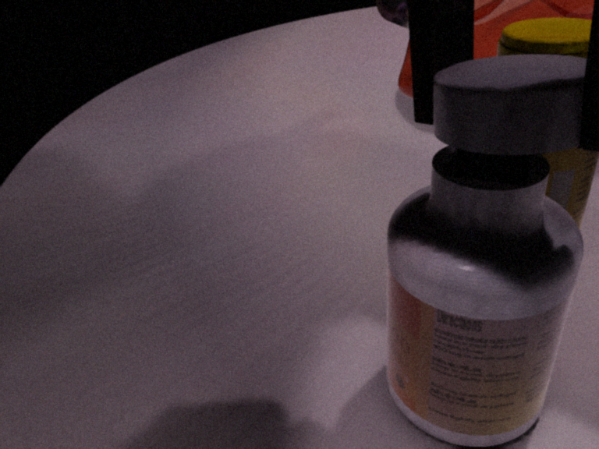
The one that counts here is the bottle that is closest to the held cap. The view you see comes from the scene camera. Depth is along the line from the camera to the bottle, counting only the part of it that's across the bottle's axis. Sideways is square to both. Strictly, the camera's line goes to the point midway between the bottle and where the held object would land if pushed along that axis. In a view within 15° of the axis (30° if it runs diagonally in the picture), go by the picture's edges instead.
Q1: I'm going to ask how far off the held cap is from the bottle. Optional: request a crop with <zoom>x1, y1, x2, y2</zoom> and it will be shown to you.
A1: <zoom>319, 0, 599, 280</zoom>
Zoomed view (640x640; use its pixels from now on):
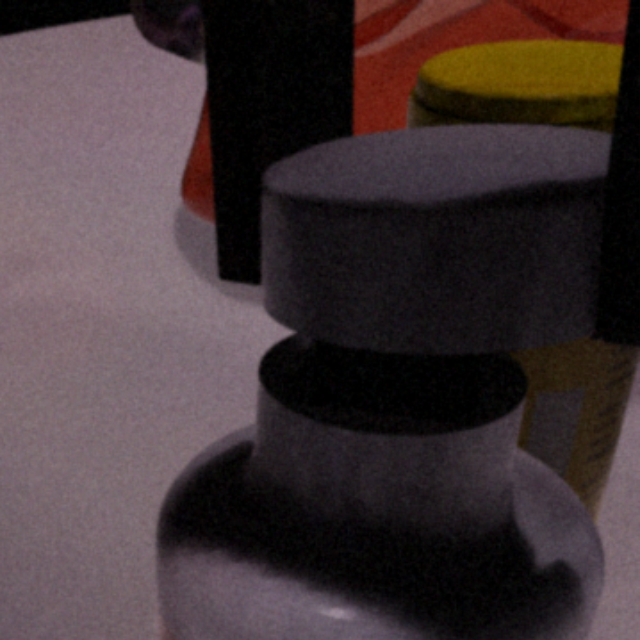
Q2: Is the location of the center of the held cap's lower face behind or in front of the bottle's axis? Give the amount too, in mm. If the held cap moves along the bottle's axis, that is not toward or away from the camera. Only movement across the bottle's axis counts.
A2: In front, 2.5 mm
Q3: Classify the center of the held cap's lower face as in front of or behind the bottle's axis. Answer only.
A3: In front
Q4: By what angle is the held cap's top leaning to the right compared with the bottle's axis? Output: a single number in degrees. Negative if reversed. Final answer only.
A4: -4
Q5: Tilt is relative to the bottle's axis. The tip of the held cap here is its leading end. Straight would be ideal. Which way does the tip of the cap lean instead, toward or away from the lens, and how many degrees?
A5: Toward the lens, 4°
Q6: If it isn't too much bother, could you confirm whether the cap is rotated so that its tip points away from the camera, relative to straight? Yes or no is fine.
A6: No
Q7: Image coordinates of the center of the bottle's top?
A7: (388, 372)
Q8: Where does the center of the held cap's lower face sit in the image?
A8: (440, 291)
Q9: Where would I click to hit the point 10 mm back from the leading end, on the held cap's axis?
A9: (446, 203)
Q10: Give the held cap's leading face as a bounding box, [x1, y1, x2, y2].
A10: [261, 241, 639, 354]
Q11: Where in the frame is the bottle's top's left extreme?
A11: (258, 362)
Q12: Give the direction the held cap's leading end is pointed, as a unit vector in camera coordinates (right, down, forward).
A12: [0.12, 0.88, 0.46]
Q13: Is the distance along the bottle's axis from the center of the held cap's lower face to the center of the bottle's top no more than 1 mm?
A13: No
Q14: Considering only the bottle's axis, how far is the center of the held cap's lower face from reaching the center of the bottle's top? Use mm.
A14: 11.9 mm
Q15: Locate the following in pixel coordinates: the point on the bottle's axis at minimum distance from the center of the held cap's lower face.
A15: (400, 280)
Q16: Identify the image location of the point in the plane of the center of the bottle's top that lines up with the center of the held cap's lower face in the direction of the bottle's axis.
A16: (426, 385)
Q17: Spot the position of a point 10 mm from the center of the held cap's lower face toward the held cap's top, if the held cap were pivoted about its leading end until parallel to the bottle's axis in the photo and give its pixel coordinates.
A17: (452, 205)
